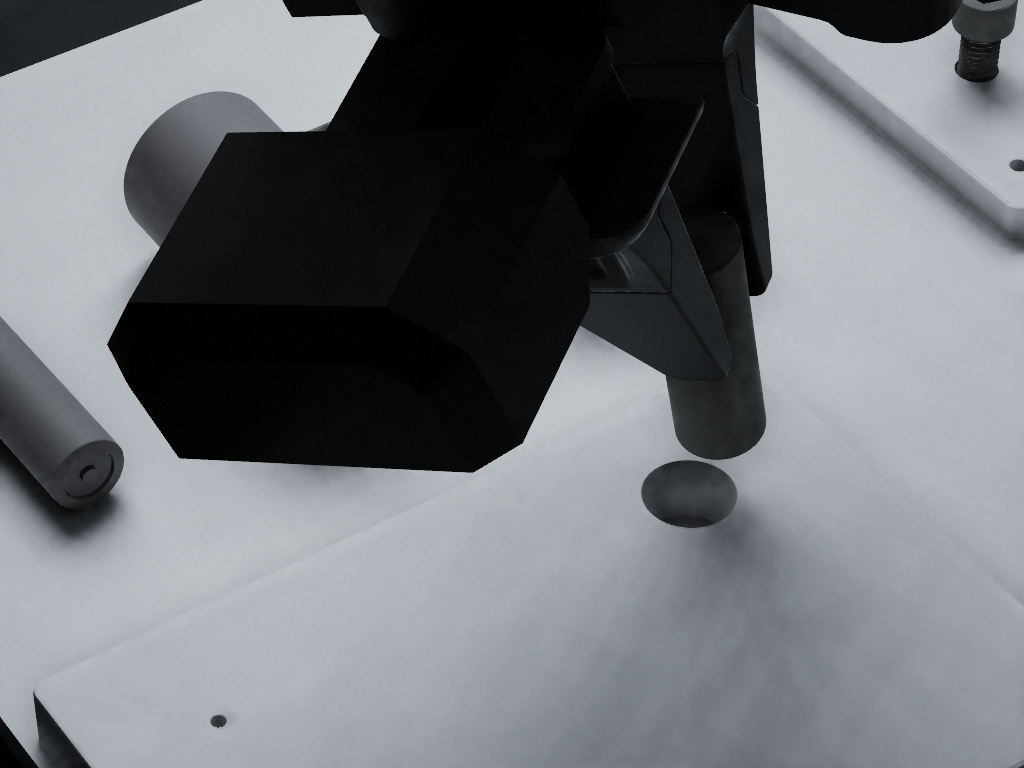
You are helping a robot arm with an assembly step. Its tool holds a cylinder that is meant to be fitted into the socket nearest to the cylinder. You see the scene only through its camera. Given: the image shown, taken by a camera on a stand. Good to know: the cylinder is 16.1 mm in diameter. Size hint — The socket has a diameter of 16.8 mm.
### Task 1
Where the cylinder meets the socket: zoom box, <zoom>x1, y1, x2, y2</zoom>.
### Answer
<zoom>610, 280, 880, 550</zoom>
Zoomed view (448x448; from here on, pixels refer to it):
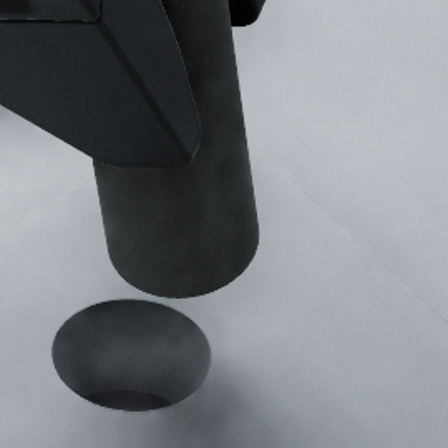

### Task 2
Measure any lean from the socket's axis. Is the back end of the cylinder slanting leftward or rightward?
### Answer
It slants leftward.

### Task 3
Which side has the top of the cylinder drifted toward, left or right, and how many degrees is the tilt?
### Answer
Left, 8°

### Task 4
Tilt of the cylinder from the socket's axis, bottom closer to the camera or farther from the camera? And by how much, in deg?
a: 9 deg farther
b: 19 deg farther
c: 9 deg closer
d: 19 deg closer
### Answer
a

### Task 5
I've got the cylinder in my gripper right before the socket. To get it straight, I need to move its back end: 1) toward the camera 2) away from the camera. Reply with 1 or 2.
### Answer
2

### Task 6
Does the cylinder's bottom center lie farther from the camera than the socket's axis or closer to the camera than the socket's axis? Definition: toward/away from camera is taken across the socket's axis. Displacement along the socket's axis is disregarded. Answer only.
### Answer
farther

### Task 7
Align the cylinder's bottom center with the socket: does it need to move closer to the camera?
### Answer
yes

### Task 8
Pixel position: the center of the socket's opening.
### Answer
[131, 354]

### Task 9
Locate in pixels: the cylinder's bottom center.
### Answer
[183, 241]

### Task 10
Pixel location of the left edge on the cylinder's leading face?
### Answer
[107, 242]

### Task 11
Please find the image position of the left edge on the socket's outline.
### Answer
[52, 348]

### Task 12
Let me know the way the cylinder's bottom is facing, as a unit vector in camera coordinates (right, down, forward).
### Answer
[0.14, 0.63, 0.76]

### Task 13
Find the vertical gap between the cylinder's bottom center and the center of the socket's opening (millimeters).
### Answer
12

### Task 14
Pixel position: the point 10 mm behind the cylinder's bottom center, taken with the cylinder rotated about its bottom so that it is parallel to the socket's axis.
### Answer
[188, 171]

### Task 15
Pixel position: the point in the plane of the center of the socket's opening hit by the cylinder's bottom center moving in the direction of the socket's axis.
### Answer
[177, 324]

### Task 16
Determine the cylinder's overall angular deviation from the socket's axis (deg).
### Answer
12
